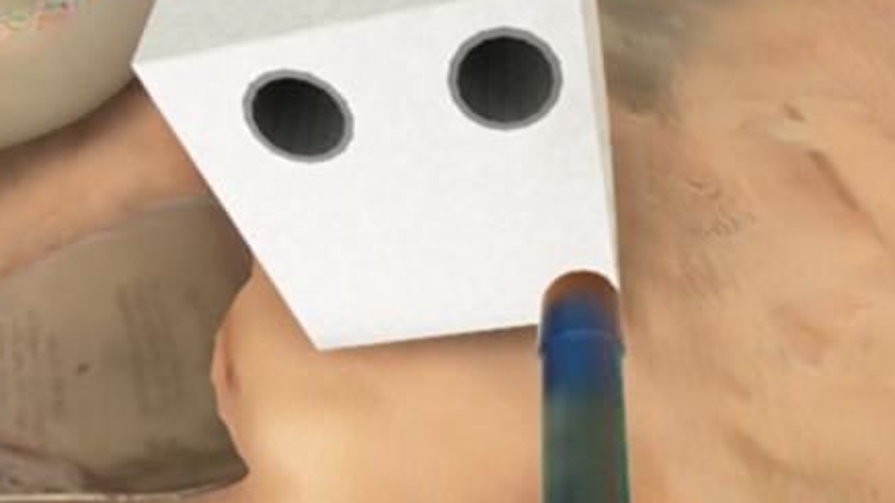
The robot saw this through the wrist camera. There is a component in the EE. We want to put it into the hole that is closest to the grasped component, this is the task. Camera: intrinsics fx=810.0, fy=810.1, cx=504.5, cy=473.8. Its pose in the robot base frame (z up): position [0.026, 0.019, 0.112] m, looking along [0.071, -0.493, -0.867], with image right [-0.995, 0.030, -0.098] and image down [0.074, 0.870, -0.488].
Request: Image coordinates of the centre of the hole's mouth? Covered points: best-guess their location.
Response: [505, 81]
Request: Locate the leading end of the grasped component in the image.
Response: [580, 289]
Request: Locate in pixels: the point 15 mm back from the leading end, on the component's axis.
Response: [583, 408]
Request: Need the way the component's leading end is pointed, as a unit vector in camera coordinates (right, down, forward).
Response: [0.02, -0.87, 0.49]
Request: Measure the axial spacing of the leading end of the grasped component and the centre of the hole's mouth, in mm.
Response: 31
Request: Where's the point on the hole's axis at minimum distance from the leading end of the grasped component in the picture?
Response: [499, 275]
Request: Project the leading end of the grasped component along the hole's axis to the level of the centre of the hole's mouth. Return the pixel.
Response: [573, 95]
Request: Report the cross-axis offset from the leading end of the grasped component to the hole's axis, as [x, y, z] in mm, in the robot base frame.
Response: [8.2, -0.4, 2.6]
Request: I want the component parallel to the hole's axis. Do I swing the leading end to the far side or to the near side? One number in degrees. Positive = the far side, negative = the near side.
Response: 0
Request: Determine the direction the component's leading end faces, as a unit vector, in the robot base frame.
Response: [-0.05, -1.00, 0.00]
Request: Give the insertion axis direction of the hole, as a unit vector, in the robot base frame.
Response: [-0.05, -1.00, 0.00]
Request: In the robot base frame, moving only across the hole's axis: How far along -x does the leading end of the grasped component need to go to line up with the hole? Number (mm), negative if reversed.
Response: -8
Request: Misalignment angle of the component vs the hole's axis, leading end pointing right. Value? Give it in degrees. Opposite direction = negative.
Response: 0
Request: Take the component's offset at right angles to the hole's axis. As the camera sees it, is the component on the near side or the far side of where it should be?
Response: the far side
